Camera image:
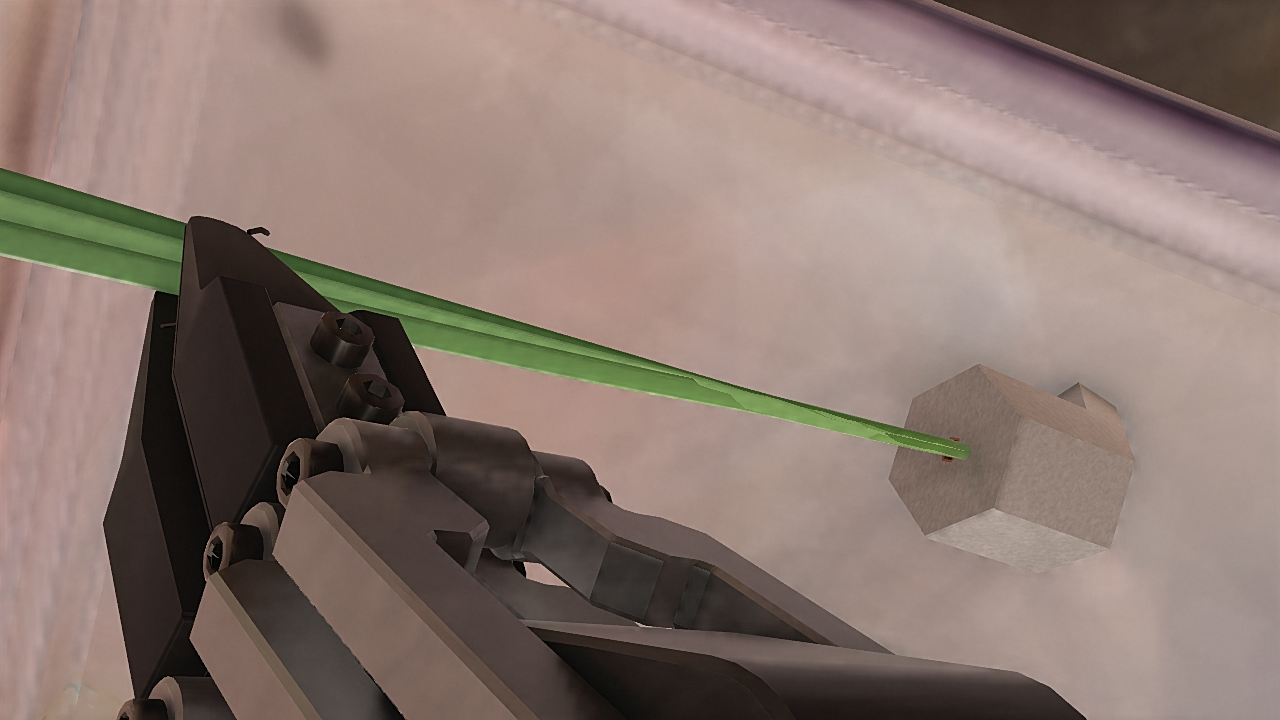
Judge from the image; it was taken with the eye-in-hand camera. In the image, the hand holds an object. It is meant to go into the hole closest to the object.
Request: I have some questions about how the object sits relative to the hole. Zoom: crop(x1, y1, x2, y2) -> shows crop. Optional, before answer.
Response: crop(880, 370, 1040, 530)
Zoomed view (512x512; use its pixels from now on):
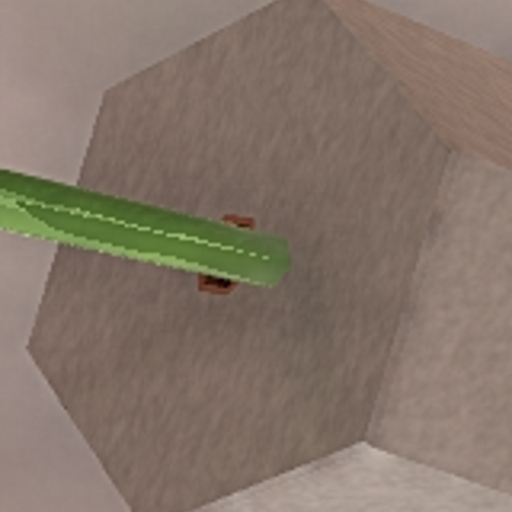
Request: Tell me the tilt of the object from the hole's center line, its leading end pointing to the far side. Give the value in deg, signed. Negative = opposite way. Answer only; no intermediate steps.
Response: 10
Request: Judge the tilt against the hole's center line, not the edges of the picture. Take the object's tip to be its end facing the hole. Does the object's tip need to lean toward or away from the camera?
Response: It needs to lean toward the camera.
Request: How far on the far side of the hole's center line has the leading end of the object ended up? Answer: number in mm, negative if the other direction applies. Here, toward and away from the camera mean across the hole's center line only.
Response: -6.6
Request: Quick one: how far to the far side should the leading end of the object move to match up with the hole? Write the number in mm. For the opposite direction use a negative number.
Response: 6.6
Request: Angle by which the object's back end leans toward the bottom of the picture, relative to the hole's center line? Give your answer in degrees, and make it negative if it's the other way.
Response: 4
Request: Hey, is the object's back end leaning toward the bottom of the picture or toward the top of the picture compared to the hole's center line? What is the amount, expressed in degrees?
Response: 4 deg down
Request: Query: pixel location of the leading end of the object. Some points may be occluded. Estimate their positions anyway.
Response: (276, 263)
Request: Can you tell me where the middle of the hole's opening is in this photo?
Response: (226, 255)
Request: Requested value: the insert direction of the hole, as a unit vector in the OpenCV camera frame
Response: [0.84, 0.30, 0.46]
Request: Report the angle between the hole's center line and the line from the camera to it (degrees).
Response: 48
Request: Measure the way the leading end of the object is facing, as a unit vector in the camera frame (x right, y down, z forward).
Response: [0.77, 0.20, 0.61]
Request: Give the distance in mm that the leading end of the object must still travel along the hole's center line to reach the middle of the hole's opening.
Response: 1.8 mm
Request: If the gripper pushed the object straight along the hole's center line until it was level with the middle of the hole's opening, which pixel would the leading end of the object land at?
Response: (295, 270)
